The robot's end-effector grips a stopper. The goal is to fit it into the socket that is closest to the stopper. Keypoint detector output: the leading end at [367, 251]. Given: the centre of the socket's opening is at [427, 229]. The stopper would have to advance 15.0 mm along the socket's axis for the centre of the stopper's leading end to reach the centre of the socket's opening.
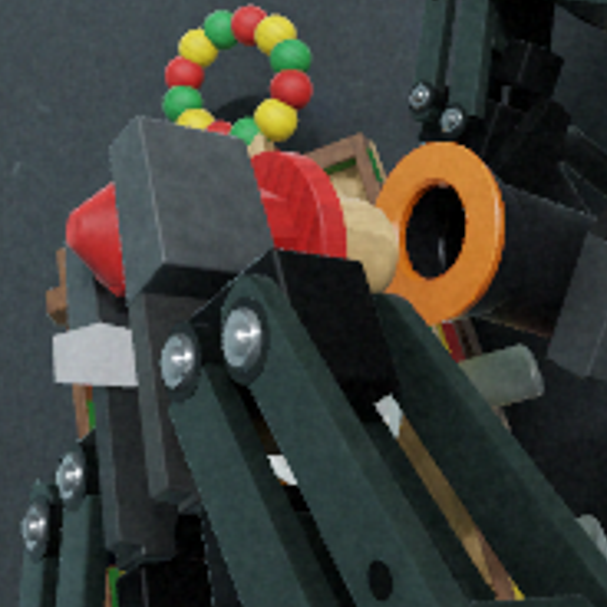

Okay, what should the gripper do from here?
Swing the stopper's tail end 9° up in the image and 5° farther from the camera, pivoting on its leading end. Shift the stopper 5.6 mm up in the image and 6.1 mm farther from the camera. Then guide it straight in.
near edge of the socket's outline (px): [462, 239]
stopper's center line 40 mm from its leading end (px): [113, 232]
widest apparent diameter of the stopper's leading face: 100 px
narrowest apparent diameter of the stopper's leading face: 66 px
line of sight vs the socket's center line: 49°
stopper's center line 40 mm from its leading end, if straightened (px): [114, 175]
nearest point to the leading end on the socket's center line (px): [350, 204]
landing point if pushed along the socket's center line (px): [447, 275]
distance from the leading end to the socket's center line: 8.3 mm
